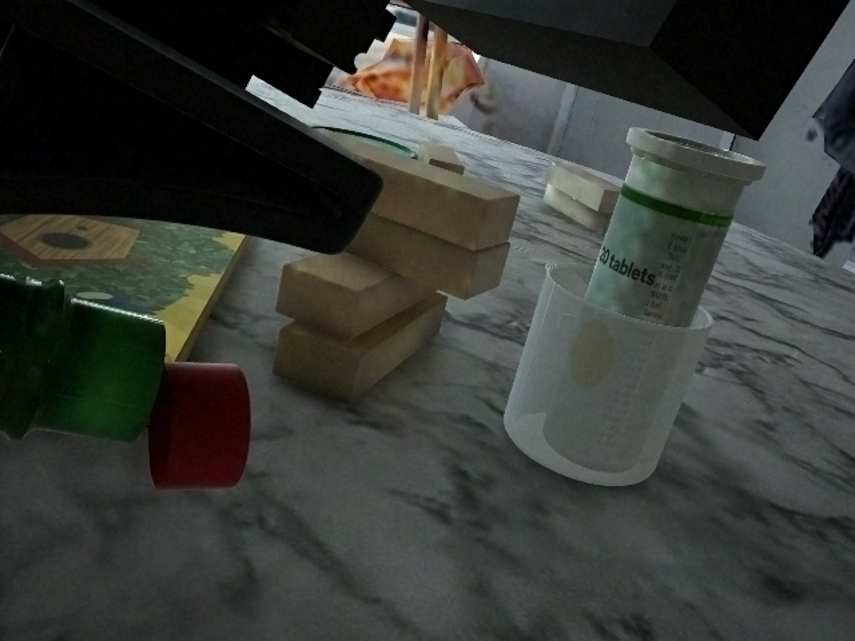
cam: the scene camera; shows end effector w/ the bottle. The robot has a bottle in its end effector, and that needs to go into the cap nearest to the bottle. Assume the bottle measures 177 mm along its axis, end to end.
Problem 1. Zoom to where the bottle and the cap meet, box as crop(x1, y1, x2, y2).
crop(0, 170, 420, 590)
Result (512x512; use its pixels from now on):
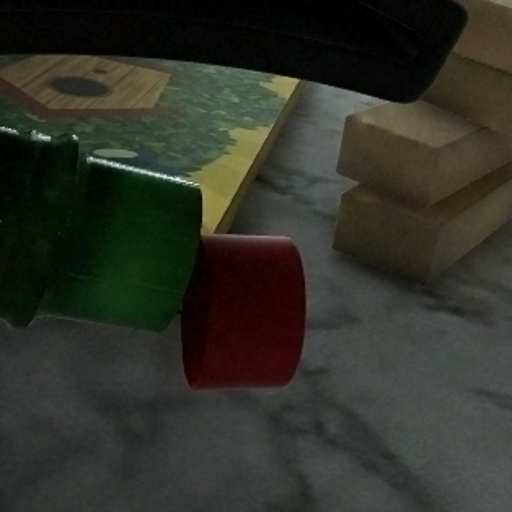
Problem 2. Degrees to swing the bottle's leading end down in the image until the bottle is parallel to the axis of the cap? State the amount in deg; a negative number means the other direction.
-10
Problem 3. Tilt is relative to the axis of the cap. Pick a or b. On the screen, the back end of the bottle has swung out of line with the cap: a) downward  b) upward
b
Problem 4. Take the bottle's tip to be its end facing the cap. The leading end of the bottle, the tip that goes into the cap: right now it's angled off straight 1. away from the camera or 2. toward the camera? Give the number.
1
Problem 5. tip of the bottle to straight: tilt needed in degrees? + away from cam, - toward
-6°
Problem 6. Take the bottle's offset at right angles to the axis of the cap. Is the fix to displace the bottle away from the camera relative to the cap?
Yes
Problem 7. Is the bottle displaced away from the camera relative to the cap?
No
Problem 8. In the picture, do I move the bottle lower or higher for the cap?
Move it lower in the picture.
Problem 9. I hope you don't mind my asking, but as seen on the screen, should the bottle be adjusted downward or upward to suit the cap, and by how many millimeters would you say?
Downward, 8 mm
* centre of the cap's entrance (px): [194, 311]
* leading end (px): [174, 256]
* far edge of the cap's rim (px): [182, 309]
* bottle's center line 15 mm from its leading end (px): [63, 234]
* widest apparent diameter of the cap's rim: 151 px
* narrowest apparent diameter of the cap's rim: 27 px
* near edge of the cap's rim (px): [209, 313]
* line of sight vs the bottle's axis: 76°
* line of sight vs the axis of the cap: 80°
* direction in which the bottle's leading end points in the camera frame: [0.81, 0.24, 0.53]
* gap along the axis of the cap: 4 mm
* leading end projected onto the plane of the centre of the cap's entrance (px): [203, 257]
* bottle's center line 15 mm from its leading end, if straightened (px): [59, 254]
